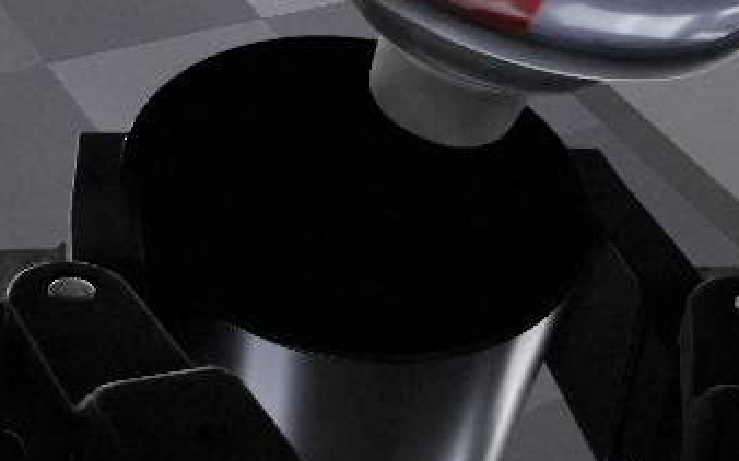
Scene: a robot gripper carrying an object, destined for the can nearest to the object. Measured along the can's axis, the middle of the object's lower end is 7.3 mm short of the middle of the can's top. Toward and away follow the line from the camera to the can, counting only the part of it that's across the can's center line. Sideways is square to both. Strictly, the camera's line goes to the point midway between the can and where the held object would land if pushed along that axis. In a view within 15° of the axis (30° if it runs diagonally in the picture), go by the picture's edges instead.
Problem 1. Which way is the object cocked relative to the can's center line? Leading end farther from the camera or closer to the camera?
Closer

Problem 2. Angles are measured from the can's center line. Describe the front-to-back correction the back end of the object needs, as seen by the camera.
Leaning toward the camera

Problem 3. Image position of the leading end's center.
[354, 178]

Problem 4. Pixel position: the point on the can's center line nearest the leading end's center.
[417, 149]

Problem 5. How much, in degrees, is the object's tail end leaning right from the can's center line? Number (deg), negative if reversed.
+7

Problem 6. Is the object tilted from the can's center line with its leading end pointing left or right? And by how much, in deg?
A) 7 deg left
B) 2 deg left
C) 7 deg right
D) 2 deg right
A

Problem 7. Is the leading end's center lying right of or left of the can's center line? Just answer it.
Left

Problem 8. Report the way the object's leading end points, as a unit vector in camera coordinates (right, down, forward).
[0.03, -0.69, -0.72]

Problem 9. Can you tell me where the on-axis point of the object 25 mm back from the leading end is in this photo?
[322, 322]

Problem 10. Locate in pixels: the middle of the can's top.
[439, 101]

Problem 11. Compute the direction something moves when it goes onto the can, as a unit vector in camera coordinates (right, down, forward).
[0.17, -0.69, -0.70]

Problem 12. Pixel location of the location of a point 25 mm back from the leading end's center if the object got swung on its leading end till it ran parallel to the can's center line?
[293, 323]

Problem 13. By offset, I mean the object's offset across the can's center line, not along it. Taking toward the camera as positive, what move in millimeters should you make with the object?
-9 mm

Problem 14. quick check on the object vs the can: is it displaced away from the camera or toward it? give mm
toward the camera, 9 mm

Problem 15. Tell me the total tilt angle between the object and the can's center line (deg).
8
